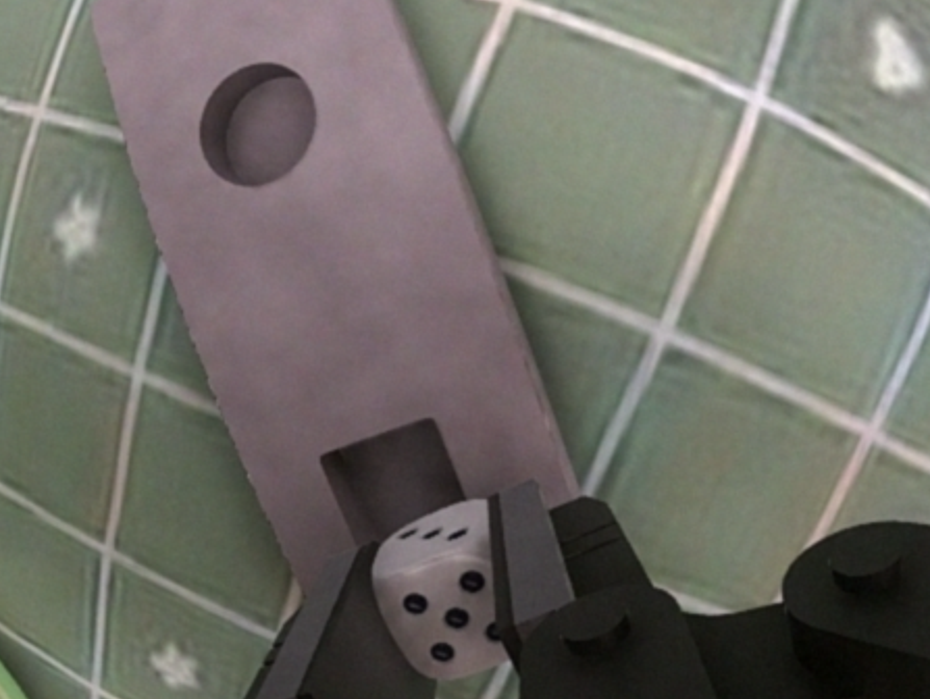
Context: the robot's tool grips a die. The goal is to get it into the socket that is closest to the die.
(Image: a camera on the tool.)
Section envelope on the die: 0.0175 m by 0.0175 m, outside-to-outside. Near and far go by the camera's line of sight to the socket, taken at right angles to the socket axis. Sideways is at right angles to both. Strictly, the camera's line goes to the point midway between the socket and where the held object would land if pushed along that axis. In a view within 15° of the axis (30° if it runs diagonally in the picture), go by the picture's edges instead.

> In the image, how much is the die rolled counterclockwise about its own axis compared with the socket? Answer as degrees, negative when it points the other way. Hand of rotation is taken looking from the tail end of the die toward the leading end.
4.0
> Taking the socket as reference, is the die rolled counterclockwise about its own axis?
Yes
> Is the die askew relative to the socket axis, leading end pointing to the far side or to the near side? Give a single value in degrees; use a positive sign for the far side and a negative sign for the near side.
3.6
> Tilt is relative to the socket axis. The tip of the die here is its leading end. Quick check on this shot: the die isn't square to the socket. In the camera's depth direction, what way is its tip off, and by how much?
Away from the camera, 3.6°
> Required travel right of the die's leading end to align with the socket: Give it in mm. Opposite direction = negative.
-14
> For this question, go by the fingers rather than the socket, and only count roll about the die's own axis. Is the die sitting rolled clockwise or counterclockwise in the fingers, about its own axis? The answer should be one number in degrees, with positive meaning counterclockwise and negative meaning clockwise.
1.4
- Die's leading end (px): x=460, y=560
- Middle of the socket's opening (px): x=397, y=495
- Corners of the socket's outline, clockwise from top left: x=317, y=455, x=433, y=415, x=480, y=533, x=365, y=566
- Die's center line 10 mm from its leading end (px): x=458, y=591
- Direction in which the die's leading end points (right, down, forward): [0.01, -0.23, 0.97]
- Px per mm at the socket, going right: 5.7
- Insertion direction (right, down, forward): [0.11, -0.25, 0.96]
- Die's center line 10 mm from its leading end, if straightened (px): x=450, y=593
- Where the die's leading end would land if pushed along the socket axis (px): x=475, y=514
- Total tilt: 6.1 degrees
